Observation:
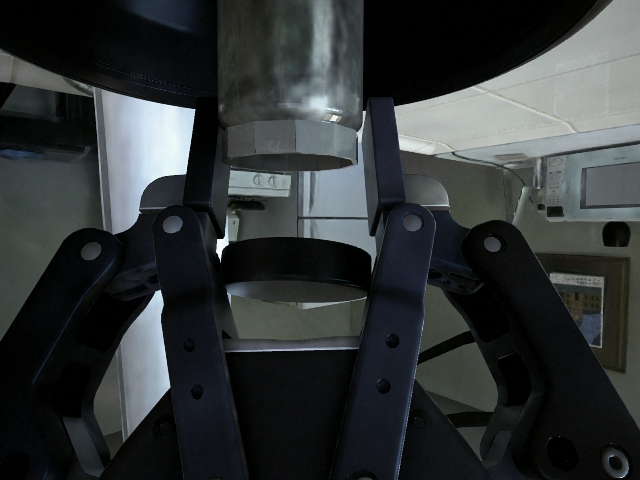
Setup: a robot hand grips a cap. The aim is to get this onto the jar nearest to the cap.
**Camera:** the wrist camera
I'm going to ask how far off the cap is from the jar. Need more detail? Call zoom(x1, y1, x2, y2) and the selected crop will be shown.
zoom(170, 90, 450, 370)
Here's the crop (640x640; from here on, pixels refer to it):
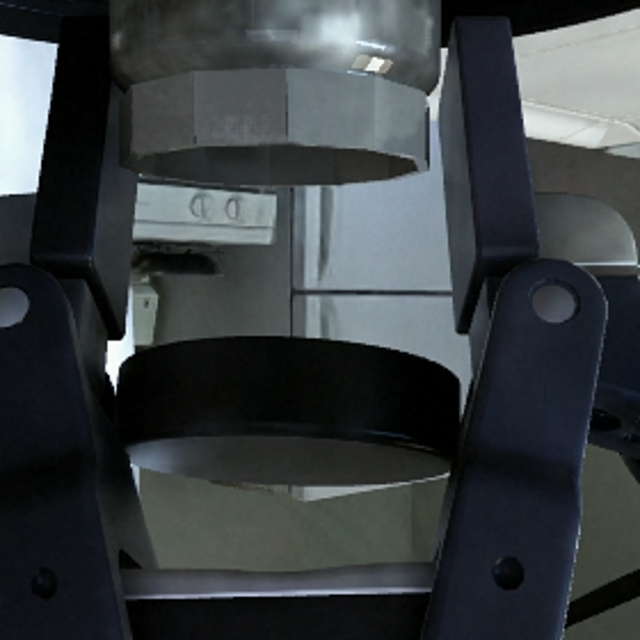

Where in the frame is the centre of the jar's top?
[277, 168]

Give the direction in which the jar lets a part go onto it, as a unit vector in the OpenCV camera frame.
[0.00, -1.00, -0.04]

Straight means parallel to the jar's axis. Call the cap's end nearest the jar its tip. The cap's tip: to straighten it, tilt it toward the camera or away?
Toward, by 18°.

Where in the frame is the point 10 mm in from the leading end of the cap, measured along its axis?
[287, 456]

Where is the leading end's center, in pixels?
[290, 381]

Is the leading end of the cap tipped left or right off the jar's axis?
Right

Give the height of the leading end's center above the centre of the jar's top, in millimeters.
27 mm

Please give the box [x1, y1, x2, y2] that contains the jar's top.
[122, 142, 429, 187]

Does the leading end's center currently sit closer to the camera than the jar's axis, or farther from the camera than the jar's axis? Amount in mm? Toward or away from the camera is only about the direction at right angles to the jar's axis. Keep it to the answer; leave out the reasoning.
Farther, 5 mm

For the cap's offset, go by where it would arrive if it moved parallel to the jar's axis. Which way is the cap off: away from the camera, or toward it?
away

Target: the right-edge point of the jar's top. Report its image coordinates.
[430, 169]

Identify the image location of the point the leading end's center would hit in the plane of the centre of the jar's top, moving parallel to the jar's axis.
[290, 174]

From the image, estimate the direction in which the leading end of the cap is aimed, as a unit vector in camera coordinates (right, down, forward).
[0.03, -0.96, 0.27]

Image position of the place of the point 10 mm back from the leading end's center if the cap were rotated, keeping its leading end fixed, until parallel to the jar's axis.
[291, 456]

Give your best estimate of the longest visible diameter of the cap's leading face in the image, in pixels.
342 px

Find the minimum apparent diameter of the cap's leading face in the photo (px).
79 px
